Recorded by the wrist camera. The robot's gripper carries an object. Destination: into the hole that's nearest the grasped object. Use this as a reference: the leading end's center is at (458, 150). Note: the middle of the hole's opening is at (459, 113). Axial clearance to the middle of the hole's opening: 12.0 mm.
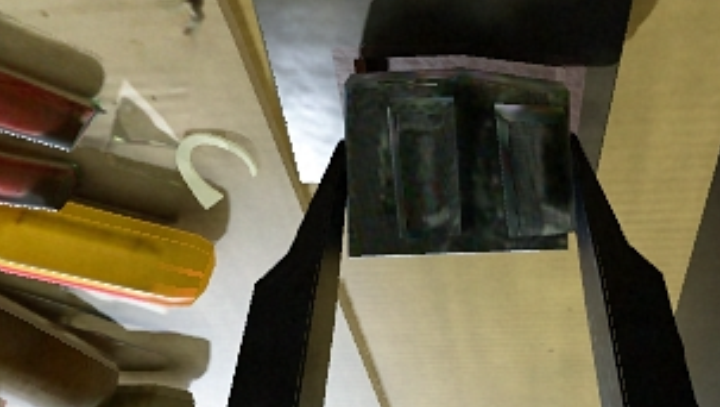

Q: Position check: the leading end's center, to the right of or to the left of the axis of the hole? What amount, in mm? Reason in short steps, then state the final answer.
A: Leading end at (458, 150), hole at (459, 113)
Gap along the axis ≈ 12.0 mm
Pushed straight in, it lands at (458, 112)
Its miss has a component of 0.7 px to the left
Scale that way ≈ 3.66 px/mm
Offset = 0.7 / 3.66 = 0.2 mm
=> left, 0.2 mm
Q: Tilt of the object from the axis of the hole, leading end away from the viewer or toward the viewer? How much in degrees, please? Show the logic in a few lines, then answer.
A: If it were straight, the object would be seen about 54° from end-on
It's seen about 23° from end-on
Its rear end leans 54 - 23 = 31° toward the viewer, so its leading end points away from the viewer
=> away, 31°
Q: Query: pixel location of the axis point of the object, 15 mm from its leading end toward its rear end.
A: (457, 177)
